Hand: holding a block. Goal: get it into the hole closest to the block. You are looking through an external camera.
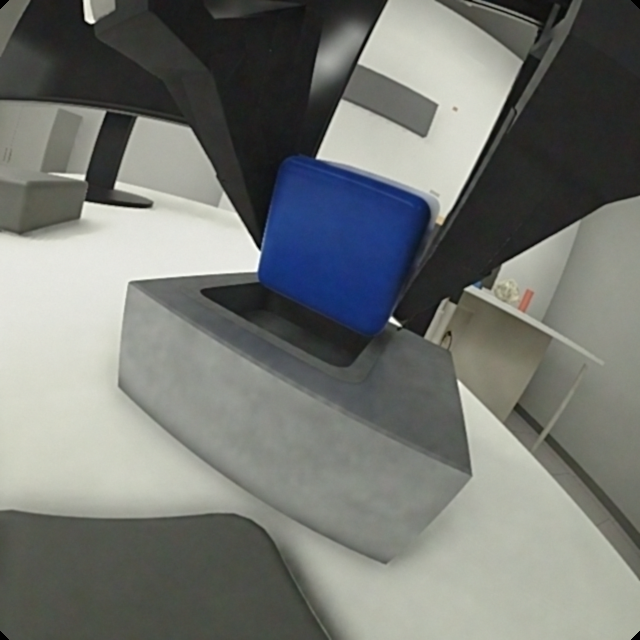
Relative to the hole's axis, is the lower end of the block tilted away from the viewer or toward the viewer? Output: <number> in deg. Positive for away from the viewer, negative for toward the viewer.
14
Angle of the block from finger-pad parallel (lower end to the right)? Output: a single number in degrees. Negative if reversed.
0
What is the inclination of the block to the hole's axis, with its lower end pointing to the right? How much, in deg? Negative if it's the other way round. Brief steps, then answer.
Lower end at (335, 291)
30 mm back along its center line: (364, 205)
If it were straight, that would be at (370, 206)
The difference has a component of 6.6 px to the left
At about 3.26 px/mm, that's 6.6 / 3.26 = 2.0 mm
Its top leans asin(2.0 / 30) = 4° that way, so its lower end points to the right
=> 4
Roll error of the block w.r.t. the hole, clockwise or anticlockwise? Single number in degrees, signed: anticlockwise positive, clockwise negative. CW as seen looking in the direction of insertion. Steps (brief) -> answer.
Across its lower end, its midline runs from (287, 269) to (388, 317)
Matched to the hole, that would run from (287, 269) to (388, 316)
So it's rolled about 0°
=> 0
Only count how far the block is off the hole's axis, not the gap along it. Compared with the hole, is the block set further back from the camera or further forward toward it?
Further back
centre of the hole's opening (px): (298, 313)
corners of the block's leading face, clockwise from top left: (254, 285), (312, 257), (400, 297), (371, 344)
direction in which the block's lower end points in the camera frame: [-0.26, 0.82, 0.52]
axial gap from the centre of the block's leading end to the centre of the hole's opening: 5.9 mm
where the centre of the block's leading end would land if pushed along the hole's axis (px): (329, 307)
